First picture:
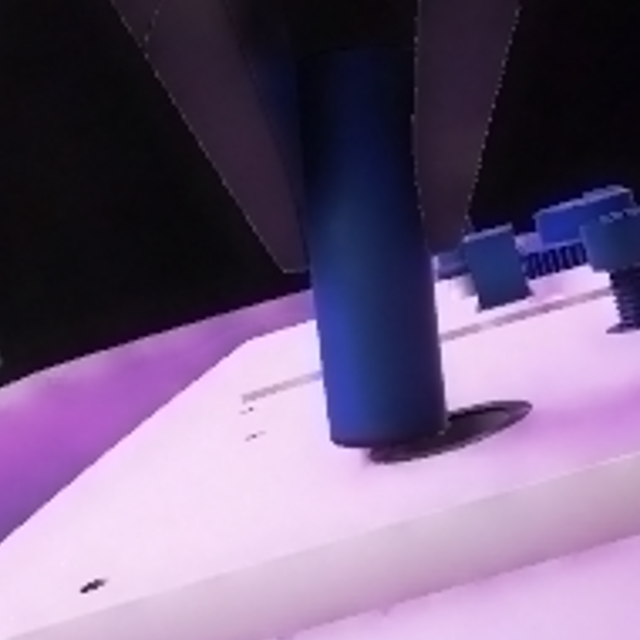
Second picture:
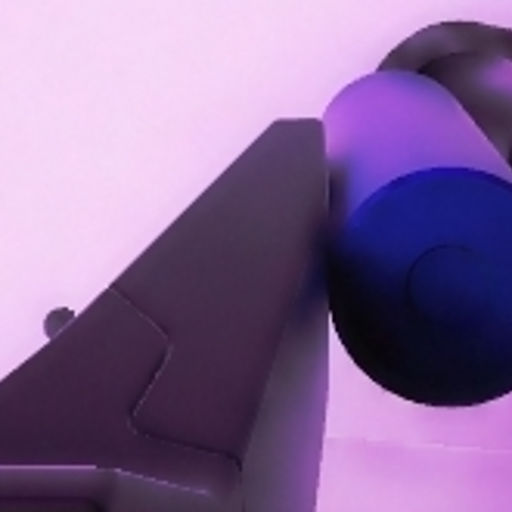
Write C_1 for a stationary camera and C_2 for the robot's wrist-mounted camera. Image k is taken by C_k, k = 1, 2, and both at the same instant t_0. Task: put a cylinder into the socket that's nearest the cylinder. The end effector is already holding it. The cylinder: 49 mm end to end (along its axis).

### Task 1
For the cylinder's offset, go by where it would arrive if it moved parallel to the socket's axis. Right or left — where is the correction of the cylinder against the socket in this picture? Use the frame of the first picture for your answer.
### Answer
Right
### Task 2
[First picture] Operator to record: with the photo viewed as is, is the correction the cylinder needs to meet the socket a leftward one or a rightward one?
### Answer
Rightward
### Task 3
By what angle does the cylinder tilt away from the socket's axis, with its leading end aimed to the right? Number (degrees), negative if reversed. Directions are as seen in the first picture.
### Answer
-11
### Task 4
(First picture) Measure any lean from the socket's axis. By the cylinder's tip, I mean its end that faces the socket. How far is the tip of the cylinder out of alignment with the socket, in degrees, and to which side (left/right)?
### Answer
11 degrees, left
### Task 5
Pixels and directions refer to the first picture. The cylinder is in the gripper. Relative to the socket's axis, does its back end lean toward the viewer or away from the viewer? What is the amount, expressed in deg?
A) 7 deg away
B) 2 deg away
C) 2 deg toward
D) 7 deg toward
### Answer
B
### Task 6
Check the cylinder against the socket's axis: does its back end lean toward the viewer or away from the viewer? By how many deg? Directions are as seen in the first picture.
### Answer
2 deg away
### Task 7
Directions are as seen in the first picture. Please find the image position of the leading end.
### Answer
[389, 436]
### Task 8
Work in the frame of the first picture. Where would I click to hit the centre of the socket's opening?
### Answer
[449, 429]
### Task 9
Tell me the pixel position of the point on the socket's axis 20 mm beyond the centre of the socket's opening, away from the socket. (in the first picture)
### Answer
[405, 282]
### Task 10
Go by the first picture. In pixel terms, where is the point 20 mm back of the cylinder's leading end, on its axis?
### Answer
[373, 281]
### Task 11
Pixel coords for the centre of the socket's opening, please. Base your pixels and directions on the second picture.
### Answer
[472, 133]
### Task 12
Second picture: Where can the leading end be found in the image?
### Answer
[393, 146]
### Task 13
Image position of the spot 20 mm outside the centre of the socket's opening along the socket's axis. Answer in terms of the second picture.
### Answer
[459, 188]
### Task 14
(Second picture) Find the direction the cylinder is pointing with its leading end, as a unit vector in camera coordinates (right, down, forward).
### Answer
[0.04, -0.05, 1.00]
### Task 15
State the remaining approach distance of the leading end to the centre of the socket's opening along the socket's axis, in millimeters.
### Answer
1.7 mm
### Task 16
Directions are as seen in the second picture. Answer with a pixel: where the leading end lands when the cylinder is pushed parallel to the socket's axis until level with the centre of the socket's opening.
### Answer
[395, 142]
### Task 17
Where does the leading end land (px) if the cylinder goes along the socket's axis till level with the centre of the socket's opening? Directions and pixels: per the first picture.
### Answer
[393, 448]
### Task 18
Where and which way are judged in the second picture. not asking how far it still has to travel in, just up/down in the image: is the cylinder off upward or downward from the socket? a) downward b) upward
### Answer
a
